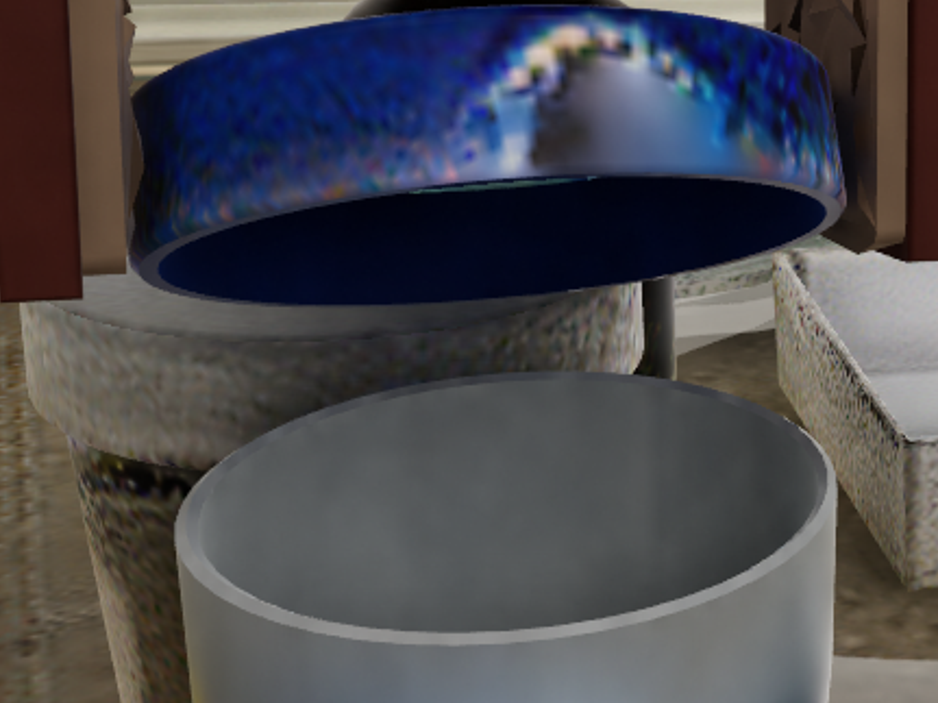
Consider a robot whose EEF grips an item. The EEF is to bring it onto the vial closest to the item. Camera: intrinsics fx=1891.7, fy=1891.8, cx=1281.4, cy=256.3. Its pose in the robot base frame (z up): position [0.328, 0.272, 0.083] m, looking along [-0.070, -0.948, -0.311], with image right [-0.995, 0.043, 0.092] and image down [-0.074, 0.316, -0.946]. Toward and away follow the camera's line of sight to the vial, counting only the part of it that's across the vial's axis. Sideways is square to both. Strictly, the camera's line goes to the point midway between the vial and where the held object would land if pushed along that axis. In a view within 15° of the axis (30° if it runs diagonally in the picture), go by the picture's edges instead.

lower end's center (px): x=513, y=247
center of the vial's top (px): x=524, y=483
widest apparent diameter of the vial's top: 664 px
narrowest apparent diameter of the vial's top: 262 px
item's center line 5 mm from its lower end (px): x=505, y=168
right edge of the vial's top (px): x=836, y=461
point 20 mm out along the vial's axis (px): x=513, y=161
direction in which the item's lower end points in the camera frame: [0.16, 0.98, -0.13]
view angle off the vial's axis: 65 degrees
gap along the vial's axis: 12.4 mm
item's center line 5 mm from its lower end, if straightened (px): x=510, y=169
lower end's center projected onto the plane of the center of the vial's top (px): x=520, y=432
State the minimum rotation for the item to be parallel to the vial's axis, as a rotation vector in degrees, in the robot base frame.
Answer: [-26, -13, 0]
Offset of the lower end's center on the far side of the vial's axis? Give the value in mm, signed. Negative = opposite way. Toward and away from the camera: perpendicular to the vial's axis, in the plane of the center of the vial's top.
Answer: 7.5
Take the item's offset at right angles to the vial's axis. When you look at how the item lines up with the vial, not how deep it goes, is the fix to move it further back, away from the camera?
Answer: No
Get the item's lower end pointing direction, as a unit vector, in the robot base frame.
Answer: [-0.22, 0.44, -0.87]
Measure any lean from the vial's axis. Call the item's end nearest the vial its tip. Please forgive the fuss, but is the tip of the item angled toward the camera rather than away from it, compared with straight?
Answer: Yes
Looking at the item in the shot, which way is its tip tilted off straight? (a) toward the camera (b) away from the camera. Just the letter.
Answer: a
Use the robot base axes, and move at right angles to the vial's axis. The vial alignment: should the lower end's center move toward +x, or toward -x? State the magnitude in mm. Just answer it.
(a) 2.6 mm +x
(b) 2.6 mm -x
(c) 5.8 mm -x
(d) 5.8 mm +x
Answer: b
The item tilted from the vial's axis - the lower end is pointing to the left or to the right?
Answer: right
